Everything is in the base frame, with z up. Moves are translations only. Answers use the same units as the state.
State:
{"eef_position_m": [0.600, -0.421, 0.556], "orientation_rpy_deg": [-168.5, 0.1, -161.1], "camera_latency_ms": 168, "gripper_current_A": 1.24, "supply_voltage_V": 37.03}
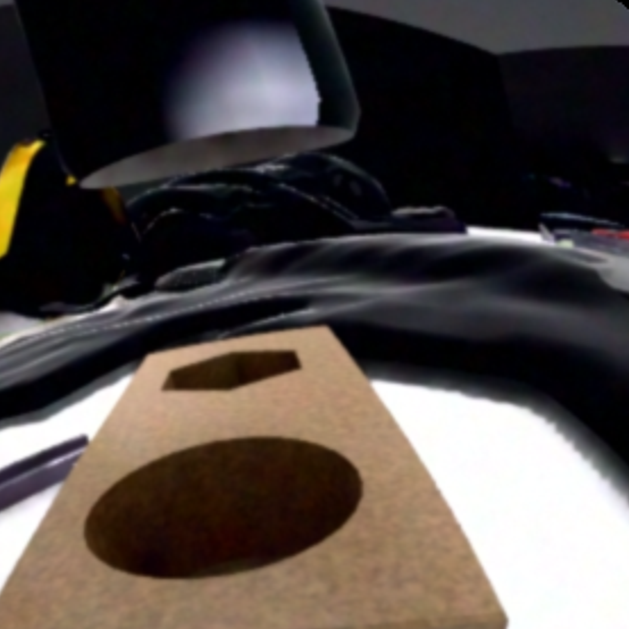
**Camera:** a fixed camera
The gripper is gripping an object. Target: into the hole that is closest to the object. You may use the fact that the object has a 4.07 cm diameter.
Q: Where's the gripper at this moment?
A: [0.600, -0.421, 0.556]

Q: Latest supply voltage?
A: 37.03 V
